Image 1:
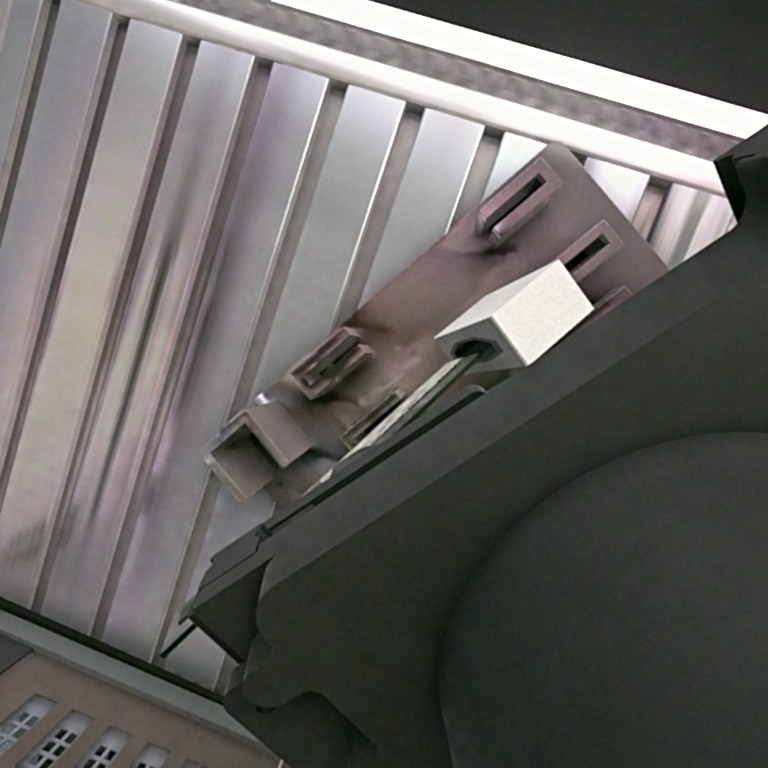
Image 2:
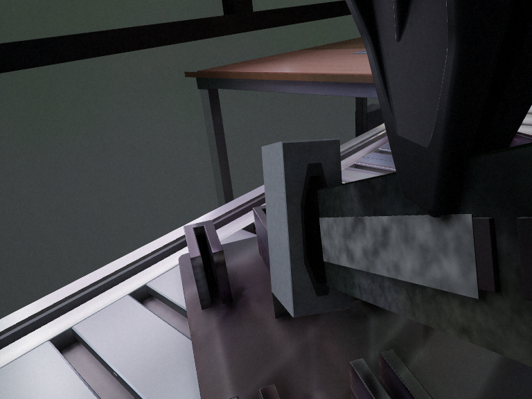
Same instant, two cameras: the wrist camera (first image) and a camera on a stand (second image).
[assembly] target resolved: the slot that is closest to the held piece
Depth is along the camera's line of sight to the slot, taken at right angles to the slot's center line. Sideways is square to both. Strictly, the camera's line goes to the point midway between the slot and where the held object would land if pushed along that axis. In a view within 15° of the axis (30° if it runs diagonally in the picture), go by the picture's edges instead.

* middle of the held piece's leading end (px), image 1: (462, 359)
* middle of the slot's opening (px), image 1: (472, 351)
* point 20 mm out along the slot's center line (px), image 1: (434, 383)
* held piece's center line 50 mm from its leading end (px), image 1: (368, 447)
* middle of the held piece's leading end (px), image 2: (323, 237)
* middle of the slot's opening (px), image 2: (317, 230)
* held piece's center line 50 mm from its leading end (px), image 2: (413, 245)
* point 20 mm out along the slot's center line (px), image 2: (341, 240)
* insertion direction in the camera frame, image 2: [-0.22, -0.07, 0.97]
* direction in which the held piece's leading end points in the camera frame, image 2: [-0.24, 0.05, 0.97]
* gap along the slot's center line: 0.48 cm
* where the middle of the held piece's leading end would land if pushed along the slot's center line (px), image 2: (318, 234)
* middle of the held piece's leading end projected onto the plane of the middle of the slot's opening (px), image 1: (471, 352)
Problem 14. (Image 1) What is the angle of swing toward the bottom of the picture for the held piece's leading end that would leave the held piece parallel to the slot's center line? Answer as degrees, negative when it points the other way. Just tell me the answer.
3
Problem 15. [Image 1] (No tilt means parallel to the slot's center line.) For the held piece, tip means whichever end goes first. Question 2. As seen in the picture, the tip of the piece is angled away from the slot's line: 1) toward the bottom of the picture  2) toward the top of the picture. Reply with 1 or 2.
2
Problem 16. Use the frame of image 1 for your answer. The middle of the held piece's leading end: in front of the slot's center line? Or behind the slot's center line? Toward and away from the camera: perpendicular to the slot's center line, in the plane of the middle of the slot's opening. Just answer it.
behind
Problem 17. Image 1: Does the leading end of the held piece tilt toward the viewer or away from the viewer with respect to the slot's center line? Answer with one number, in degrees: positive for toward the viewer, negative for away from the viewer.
-6
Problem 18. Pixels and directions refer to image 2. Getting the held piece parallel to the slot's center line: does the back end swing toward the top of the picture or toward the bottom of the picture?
down
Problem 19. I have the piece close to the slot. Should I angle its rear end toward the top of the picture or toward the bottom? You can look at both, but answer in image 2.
Bottom
